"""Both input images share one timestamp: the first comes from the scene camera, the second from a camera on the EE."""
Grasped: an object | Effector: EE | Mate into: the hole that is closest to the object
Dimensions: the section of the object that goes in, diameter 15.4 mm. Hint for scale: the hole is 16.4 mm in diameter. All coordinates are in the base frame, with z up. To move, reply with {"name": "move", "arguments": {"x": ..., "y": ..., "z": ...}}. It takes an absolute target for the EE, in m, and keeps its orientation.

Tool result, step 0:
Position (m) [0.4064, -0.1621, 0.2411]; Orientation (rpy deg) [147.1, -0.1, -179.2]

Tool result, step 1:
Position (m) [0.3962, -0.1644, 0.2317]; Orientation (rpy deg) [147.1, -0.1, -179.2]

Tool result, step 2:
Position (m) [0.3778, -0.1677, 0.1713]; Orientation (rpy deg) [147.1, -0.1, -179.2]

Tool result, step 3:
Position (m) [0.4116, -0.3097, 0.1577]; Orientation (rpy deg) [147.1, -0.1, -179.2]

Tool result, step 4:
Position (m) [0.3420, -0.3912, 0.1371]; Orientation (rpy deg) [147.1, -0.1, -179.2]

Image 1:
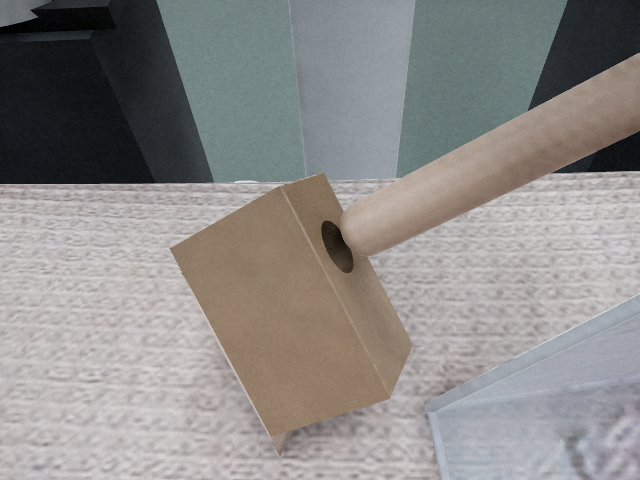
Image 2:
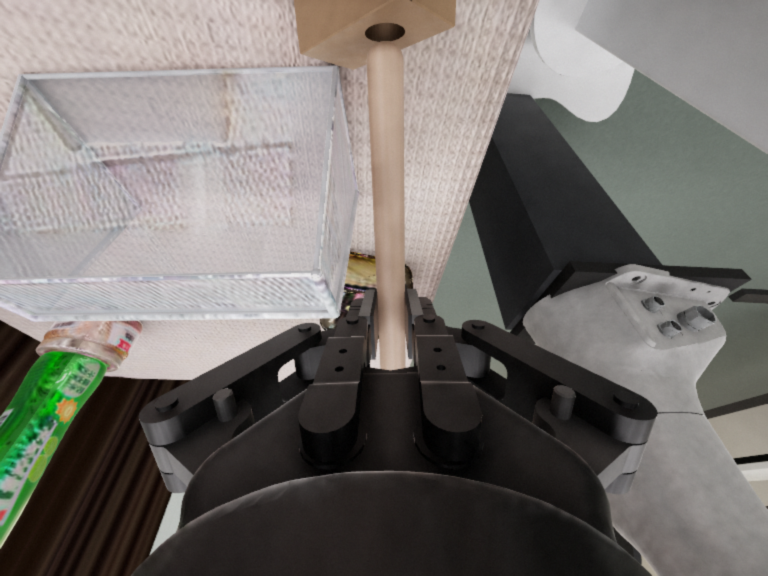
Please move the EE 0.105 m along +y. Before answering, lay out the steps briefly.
Now at [0.3420, -0.3912, 0.1371]
Move by [0.0000, 0.1050, 0.0000]
x: 0.3420 + 0.0000 = 0.3420
y: -0.3912 + 0.1050 = -0.2862
z: 0.1371 + 0.0000 = 0.1371
=> {"name": "move", "arguments": {"x": 0.3420, "y": -0.2862, "z": 0.1371}}

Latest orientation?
[147.1, -0.1, -179.2]
